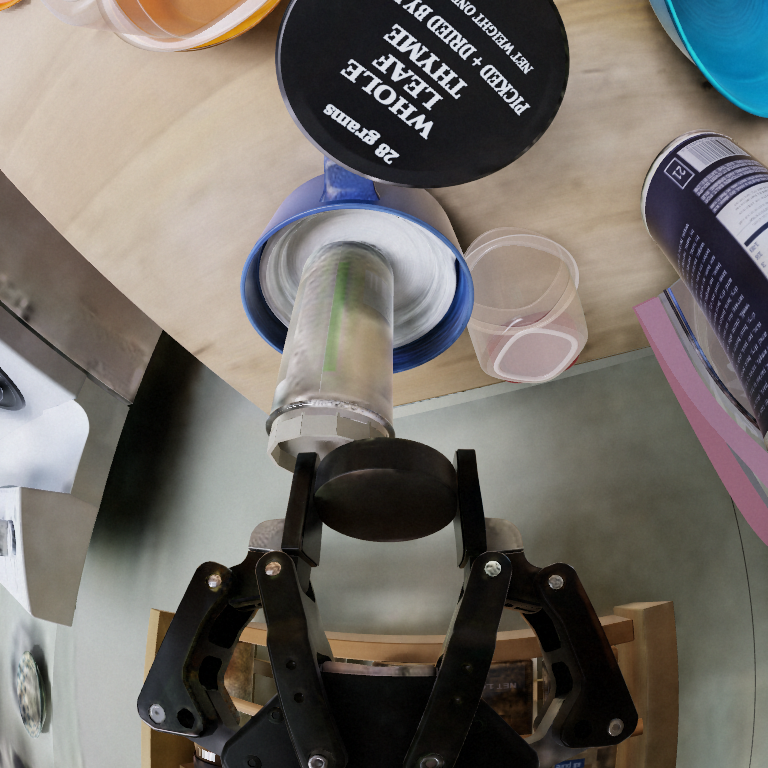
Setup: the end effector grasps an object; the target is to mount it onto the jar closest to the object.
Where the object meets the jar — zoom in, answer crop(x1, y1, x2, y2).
crop(190, 240, 580, 630)
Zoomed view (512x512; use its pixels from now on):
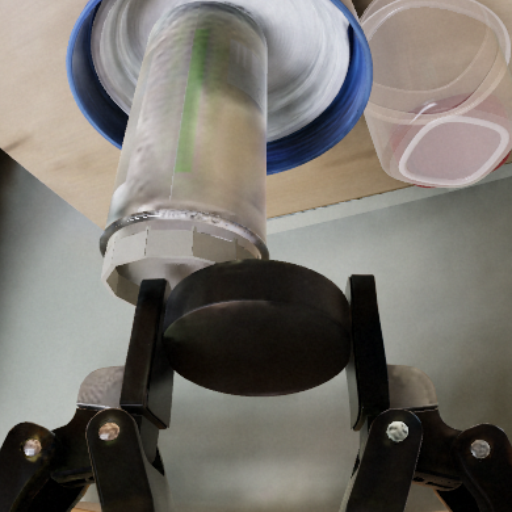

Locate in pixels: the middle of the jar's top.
x=180, y=290

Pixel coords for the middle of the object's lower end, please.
x=257, y=318

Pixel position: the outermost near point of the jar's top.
x=175, y=254

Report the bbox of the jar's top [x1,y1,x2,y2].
[102, 255, 259, 317]

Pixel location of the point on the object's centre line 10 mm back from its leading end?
x=257, y=349

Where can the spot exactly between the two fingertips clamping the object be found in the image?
x=257, y=285

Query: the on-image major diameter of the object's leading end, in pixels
184 px

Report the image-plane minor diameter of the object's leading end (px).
105 px

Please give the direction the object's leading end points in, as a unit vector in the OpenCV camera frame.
[0.02, -0.65, 0.76]

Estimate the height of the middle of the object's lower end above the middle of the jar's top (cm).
0.65 cm

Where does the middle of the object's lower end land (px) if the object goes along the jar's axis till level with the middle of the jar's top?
x=258, y=296

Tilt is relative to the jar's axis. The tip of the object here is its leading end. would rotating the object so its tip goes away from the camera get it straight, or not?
no

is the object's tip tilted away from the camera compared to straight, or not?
yes

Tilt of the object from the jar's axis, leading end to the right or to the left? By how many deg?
right, 2°

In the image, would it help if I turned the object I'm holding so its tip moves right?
No

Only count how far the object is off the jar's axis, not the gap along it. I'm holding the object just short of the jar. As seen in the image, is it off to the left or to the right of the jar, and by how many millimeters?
To the right, 21.5 mm

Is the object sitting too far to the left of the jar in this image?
No

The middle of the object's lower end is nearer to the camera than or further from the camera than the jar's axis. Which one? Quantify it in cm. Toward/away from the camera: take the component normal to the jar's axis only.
further, 0.13 cm

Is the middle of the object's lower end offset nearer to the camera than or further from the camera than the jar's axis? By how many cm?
further, 0.13 cm
